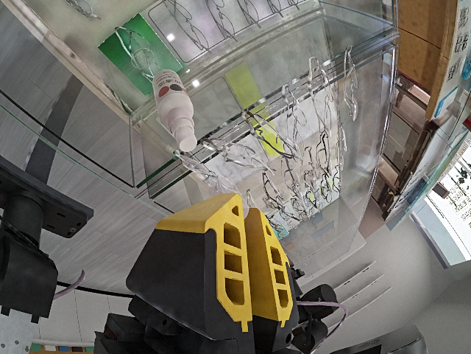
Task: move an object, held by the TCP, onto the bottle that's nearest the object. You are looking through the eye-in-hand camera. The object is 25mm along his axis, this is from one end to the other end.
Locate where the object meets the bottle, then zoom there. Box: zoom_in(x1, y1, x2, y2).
zoom_in(180, 110, 280, 210)
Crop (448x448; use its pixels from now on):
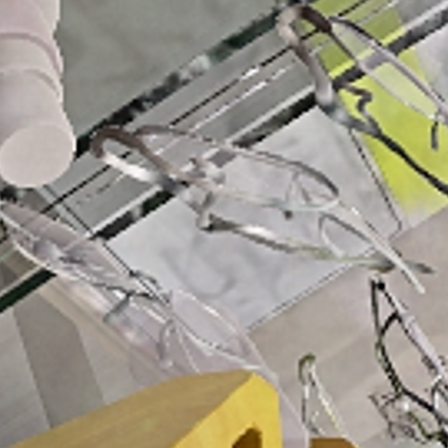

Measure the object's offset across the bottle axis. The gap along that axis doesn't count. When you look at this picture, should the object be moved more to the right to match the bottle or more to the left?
left

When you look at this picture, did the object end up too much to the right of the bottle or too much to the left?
right

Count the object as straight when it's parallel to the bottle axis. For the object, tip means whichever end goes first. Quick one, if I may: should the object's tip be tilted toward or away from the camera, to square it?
Toward

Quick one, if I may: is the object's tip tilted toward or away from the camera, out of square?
Away

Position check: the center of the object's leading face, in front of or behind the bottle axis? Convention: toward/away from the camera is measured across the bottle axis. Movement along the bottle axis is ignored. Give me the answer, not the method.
behind

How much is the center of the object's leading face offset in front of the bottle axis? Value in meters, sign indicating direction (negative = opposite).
-0.0170
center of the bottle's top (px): (35, 157)
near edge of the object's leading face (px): (167, 305)
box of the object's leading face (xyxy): [127, 298, 240, 395]
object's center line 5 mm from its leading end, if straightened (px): (197, 375)
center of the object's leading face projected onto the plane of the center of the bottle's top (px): (121, 210)
